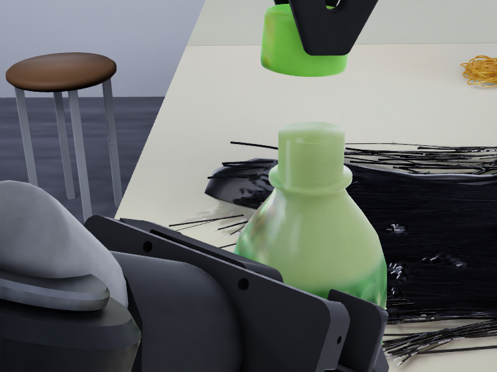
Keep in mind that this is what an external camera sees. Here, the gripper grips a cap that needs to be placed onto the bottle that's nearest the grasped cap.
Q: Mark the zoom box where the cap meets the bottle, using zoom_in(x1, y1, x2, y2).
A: zoom_in(230, 20, 400, 190)
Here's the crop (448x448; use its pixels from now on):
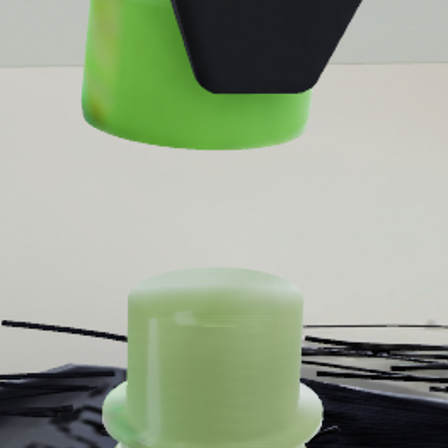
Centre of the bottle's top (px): [215, 296]
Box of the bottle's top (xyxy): [128, 265, 304, 329]
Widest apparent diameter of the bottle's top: 177 px
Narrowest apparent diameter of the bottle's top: 64 px
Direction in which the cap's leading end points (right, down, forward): [-0.04, 0.91, 0.41]
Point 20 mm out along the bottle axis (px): [218, 156]

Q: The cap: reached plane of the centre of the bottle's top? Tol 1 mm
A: No
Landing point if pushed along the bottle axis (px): [191, 298]

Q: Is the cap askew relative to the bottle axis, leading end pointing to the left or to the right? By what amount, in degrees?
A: 4° left

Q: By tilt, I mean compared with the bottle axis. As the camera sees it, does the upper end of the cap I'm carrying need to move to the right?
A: No

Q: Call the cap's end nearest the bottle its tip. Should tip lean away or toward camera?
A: away
